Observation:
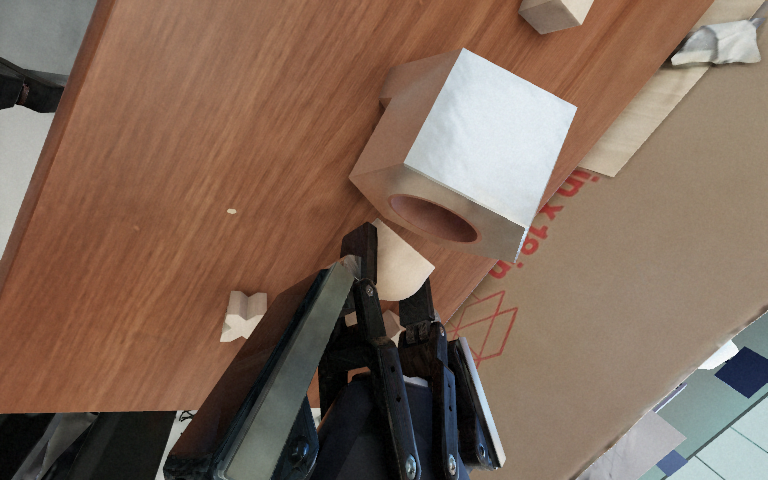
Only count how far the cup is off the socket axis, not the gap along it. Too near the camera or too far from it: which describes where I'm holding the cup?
Too far from it.
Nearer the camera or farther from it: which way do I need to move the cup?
Nearer the camera.
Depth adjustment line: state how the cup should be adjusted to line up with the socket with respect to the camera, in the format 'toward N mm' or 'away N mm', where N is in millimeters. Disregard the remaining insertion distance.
toward 18.6 mm
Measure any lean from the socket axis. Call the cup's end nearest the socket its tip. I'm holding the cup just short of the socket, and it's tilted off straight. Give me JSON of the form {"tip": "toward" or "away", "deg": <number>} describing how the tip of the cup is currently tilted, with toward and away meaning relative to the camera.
{"tip": "toward", "deg": 10}
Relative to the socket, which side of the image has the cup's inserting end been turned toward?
Right
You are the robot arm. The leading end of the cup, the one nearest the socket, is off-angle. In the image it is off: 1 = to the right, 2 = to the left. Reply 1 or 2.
1
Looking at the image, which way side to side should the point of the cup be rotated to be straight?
Left
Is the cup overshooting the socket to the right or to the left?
left
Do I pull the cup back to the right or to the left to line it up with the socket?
right
